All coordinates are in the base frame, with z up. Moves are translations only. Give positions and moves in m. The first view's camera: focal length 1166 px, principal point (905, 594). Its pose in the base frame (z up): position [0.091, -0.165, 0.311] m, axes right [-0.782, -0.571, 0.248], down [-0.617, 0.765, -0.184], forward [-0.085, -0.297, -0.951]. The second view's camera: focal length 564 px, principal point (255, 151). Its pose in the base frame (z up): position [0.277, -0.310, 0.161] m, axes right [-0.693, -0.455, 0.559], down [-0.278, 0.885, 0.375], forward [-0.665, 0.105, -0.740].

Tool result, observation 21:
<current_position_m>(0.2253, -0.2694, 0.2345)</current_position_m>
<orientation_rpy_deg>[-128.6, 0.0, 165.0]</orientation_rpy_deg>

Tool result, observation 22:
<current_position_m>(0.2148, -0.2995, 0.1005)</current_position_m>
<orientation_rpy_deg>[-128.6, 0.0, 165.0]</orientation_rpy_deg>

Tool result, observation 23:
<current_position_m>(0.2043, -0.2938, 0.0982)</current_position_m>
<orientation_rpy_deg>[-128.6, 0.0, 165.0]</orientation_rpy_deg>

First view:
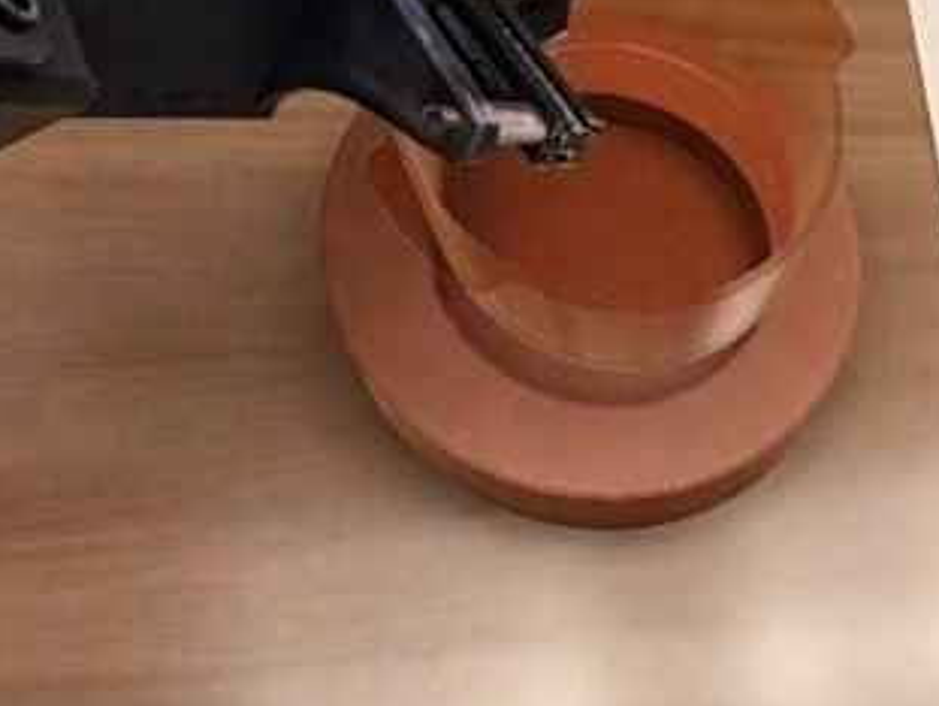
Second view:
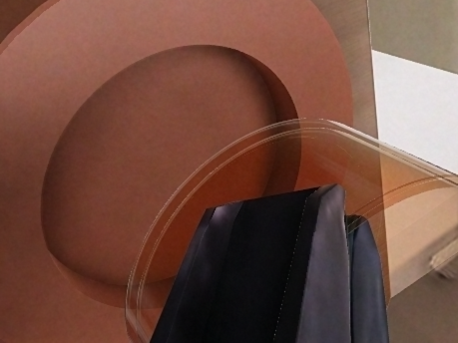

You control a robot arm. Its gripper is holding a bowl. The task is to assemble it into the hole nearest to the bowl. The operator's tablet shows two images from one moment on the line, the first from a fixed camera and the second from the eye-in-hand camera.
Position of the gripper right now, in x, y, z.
(0.2043, -0.2938, 0.0982)

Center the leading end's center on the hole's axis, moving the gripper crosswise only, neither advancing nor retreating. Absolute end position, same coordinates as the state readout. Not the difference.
(0.2114, -0.2968, 0.0982)

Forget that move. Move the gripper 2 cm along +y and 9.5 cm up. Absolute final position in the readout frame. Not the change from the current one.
(0.2043, -0.2738, 0.1932)
